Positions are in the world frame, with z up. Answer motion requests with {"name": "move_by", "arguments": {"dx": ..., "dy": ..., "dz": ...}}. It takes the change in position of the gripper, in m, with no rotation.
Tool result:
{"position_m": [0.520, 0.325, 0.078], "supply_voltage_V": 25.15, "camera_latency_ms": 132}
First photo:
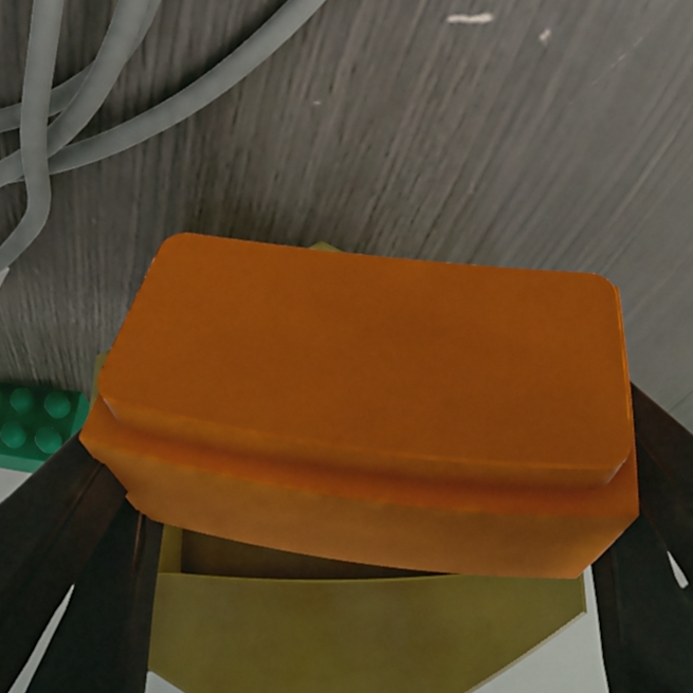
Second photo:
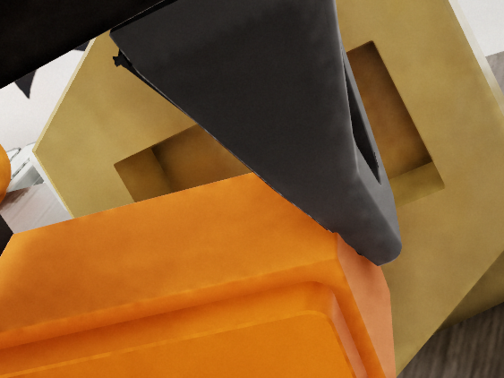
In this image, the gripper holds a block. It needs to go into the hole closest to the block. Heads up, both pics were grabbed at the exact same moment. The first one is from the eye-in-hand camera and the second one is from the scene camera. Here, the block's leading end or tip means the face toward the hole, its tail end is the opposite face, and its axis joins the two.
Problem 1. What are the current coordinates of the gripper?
[0.520, 0.325, 0.078]
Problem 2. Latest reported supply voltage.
25.15 V
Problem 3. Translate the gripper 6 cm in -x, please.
{"name": "move_by", "arguments": {"dx": -0.060, "dy": 0.000, "dz": 0.000}}
